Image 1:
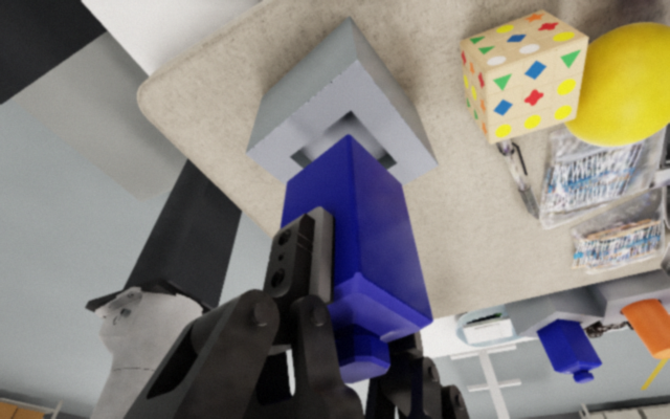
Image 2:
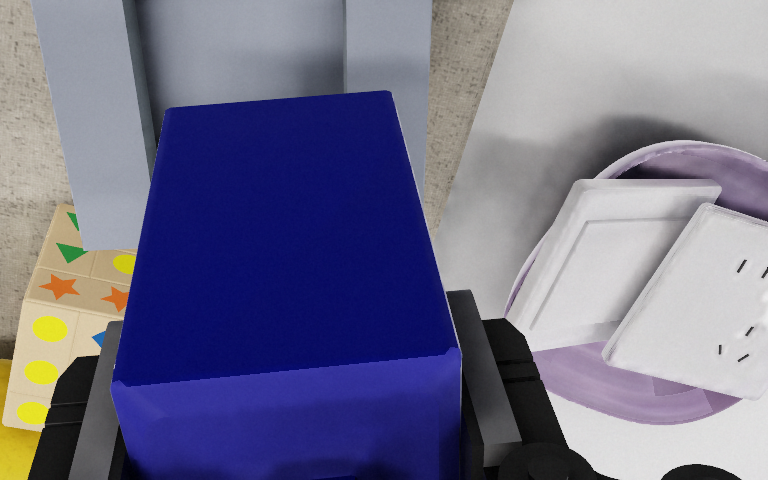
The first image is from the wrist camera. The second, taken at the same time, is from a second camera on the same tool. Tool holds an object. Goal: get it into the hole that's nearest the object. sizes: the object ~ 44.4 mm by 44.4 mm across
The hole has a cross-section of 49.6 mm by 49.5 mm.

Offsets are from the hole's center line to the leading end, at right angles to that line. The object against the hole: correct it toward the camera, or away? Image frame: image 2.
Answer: toward the camera
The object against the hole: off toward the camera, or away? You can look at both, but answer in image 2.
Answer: away
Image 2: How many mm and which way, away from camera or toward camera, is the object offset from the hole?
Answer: 6 mm away from the camera.
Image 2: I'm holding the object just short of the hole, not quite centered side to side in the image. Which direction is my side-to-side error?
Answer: Rightward.
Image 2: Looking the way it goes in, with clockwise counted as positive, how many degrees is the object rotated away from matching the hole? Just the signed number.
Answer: -3
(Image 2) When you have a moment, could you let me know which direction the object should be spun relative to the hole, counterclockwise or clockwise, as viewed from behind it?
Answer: Clockwise
